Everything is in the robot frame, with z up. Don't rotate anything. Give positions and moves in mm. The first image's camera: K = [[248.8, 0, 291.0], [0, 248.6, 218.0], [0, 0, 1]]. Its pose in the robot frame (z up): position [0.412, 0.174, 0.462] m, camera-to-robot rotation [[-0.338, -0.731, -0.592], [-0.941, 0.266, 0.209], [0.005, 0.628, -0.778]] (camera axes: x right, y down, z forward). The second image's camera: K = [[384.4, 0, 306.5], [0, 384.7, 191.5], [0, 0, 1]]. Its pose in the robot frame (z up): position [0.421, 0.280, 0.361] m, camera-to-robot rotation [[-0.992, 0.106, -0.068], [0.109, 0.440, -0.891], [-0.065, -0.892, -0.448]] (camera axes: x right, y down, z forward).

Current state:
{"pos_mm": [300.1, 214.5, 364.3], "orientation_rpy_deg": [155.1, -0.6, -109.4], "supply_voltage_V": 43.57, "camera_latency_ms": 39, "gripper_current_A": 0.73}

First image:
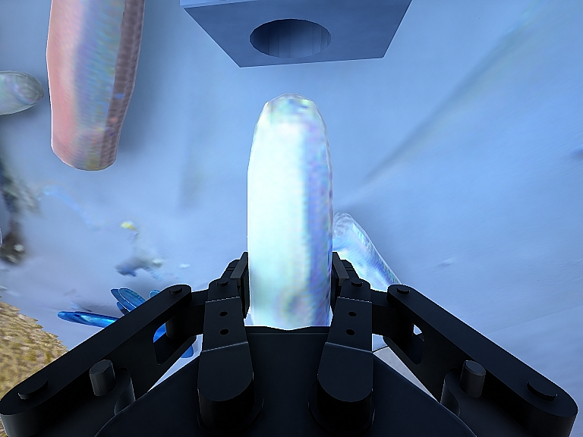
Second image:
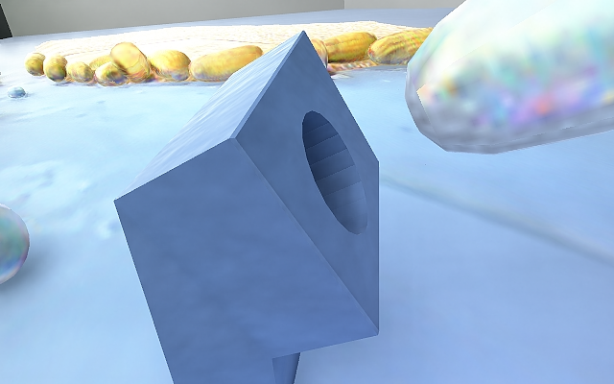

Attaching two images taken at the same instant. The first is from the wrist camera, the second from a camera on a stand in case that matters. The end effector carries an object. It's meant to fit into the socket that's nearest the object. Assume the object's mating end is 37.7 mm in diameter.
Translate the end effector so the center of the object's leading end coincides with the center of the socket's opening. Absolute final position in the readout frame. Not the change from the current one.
[319.4, 207.7, 347.0]
